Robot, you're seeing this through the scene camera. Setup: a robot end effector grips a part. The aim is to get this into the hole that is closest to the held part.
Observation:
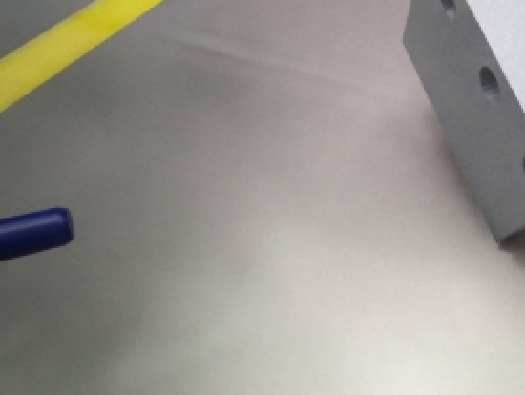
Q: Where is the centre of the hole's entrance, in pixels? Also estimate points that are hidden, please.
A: (489, 85)
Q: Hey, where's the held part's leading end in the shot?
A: (70, 223)
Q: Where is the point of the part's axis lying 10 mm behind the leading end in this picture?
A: (26, 234)
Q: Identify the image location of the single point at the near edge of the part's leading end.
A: (68, 225)
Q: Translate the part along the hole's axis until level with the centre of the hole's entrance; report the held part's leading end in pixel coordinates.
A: (480, 82)
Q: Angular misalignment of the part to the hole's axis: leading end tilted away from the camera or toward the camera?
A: away
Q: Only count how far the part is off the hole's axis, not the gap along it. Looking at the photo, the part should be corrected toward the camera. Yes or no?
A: Yes
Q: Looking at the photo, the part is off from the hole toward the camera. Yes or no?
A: No
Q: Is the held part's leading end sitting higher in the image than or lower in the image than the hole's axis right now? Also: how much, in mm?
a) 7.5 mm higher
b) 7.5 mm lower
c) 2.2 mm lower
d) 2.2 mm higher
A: d
